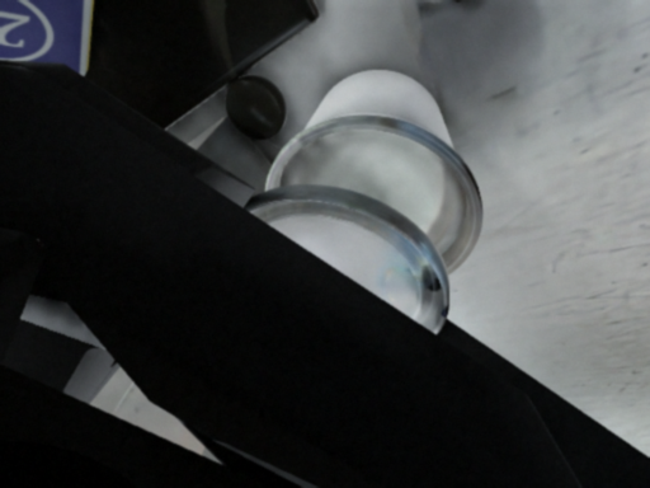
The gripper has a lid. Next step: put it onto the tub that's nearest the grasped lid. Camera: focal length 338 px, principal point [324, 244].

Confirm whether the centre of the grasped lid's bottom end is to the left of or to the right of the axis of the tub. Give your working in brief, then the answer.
Leading end at [329, 279], tub at [365, 224]
Gap along the axis ≈ 30.1 mm
Pushed straight on, it lands at [346, 229]
Its miss has a component of 16.9 px to the left
Scale that way ≈ 2.31 px/mm
Offset = 16.9 / 2.31 = 7.3 mm
Answer: Left
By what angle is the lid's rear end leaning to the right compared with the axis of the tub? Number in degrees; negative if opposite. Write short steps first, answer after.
Leading end at [329, 279]
10 mm back along its center line: [322, 300]
If it were straight, that would be at [323, 300]
The difference has a component of 0.4 px to the left
At about 2.8 px/mm, that's 0.4 / 2.8 = 0.1 mm
Its rear end leans asin(0.1 / 10) = 1° that way, so its leading end points to the right
Answer: -1
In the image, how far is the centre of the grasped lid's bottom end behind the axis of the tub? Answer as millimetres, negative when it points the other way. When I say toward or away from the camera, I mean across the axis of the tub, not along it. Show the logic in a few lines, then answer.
Leading end at [329, 279], tub at [365, 224]
Gap along the axis ≈ 30.1 mm
Pushed straight on, it lands at [346, 229]
Its miss has a component of 10.0 px away from the viewer
Scale that way ≈ 1.75 px/mm
Offset = 10.0 / 1.75 = 5.7 mm
Answer: 5.7
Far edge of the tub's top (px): [344, 288]
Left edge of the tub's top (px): [263, 195]
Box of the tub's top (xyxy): [263, 118, 483, 294]
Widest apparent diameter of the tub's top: 221 px
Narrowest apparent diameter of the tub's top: 173 px
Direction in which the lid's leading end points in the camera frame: [0.26, -0.66, 0.70]
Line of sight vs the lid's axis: 51°
